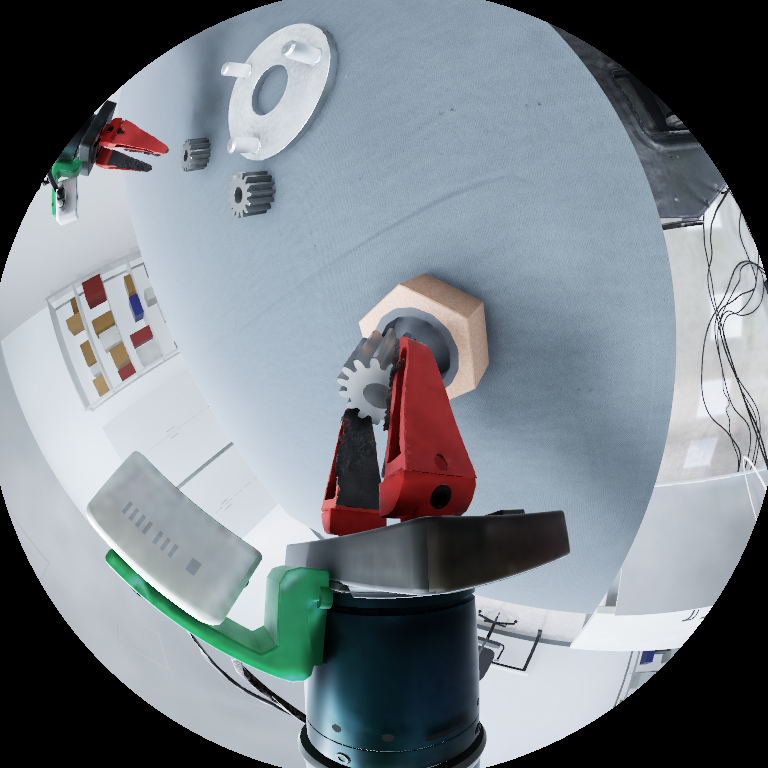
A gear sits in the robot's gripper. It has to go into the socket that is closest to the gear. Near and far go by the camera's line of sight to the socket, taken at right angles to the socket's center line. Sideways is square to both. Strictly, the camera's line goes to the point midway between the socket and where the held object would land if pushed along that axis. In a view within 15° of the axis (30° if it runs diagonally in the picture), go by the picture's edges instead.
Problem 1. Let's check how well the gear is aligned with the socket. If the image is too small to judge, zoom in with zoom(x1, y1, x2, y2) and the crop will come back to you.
zoom(310, 240, 490, 420)
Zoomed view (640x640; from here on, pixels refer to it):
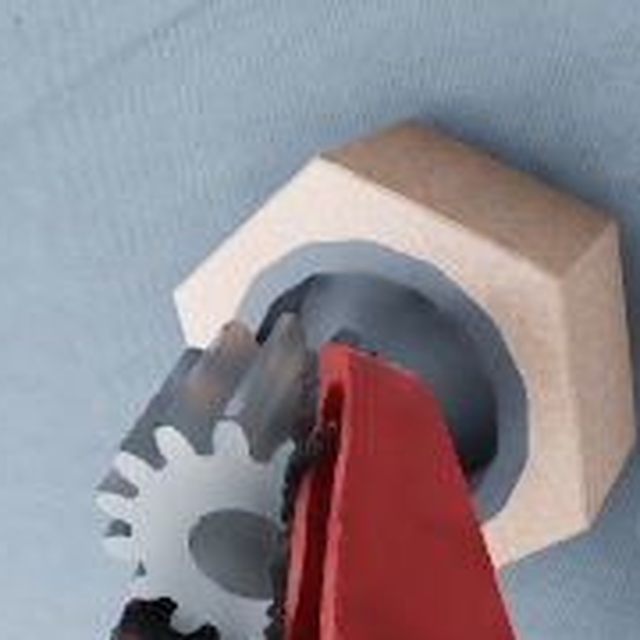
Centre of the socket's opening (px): (368, 402)
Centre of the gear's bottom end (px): (299, 440)
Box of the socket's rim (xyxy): [252, 271, 497, 522]
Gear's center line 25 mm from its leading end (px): (247, 553)
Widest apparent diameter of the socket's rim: 279 px
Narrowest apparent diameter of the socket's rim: 216 px
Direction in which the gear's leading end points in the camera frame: [0.29, -0.63, 0.72]
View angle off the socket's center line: 38.6 degrees
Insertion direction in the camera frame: [0.54, -0.50, 0.68]
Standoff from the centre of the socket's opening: 18 mm
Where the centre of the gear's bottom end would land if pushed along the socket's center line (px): (356, 389)
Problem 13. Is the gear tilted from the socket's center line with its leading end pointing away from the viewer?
Yes
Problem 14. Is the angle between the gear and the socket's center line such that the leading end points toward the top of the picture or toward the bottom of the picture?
Up
